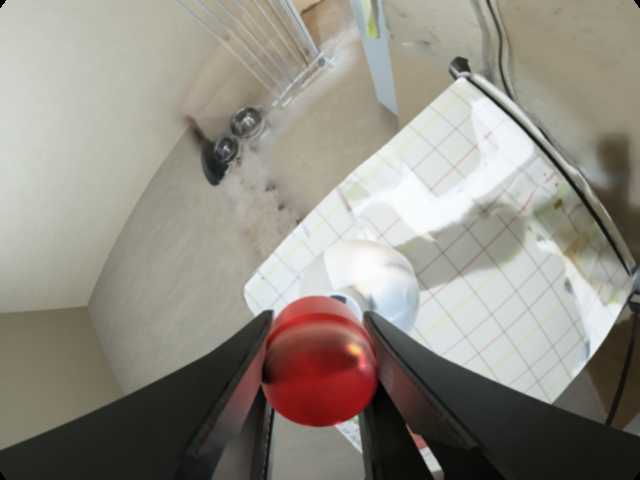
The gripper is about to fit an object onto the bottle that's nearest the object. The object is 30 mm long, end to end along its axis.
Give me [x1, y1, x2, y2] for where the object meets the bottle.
[220, 240, 430, 450]
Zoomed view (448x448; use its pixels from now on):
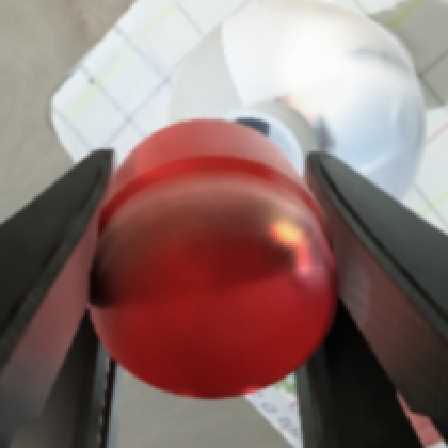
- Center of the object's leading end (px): (206, 209)
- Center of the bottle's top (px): (247, 165)
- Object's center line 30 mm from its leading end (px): (216, 312)
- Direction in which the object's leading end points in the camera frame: [-0.04, 0.01, 1.00]
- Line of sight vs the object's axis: 20 degrees
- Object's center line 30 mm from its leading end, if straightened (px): (101, 288)

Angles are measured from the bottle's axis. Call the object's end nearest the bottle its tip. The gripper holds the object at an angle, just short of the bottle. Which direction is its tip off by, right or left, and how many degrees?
Left, 22 degrees

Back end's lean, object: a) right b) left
a

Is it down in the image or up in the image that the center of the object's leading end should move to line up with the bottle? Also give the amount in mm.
Down, 0.3 mm

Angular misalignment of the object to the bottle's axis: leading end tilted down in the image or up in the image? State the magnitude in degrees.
Up, 3 degrees

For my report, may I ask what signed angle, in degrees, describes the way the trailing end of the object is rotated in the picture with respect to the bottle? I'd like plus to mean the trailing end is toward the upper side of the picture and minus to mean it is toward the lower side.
-3°

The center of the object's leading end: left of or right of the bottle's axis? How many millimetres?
Right, 3.1 mm

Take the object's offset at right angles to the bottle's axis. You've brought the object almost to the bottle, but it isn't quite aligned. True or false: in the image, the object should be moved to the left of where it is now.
True
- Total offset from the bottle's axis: 3.1 mm
